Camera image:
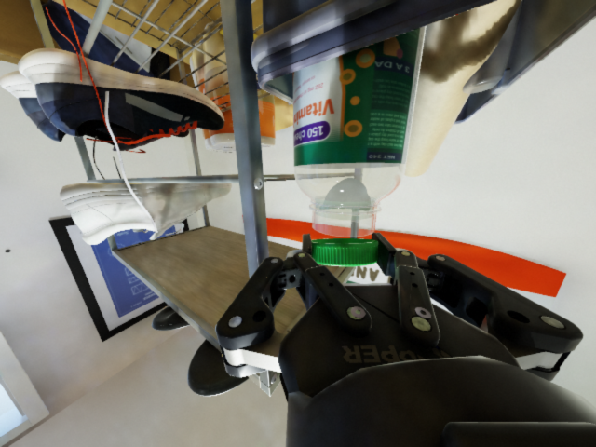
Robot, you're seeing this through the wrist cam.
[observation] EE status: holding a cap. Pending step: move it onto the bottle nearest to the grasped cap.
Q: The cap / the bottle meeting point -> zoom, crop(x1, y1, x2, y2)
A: crop(290, 160, 400, 270)
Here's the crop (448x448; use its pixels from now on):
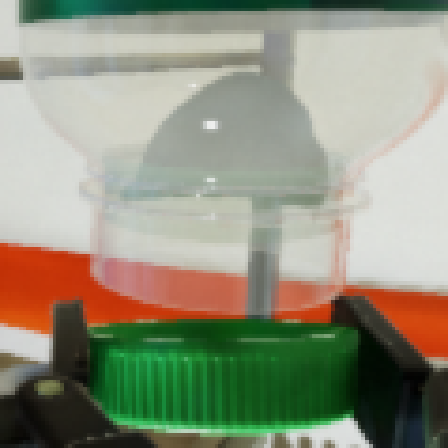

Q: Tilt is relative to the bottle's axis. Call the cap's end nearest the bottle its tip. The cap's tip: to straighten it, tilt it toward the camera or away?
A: Toward, by 16°.

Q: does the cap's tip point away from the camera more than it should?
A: yes

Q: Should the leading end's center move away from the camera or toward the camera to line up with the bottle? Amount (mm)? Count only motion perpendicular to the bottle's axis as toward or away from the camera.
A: Unclear from this view: somewhere between 15.0 mm toward and 3.0 mm toward. A closer look or another angle would help.

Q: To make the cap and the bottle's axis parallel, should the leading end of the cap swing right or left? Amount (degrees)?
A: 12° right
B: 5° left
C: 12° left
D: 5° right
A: D

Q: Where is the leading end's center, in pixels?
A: (209, 328)

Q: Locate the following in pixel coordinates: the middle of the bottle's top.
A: (212, 273)

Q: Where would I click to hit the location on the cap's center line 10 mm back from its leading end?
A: (210, 374)

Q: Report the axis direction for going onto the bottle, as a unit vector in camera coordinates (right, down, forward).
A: [-0.01, -0.96, -0.27]

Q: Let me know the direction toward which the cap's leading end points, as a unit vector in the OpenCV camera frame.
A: [-0.02, -1.00, 0.02]

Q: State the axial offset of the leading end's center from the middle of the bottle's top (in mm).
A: 14.0

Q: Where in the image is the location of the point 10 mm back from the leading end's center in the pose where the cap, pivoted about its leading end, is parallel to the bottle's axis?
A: (207, 370)

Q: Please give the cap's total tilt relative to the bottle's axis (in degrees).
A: 17
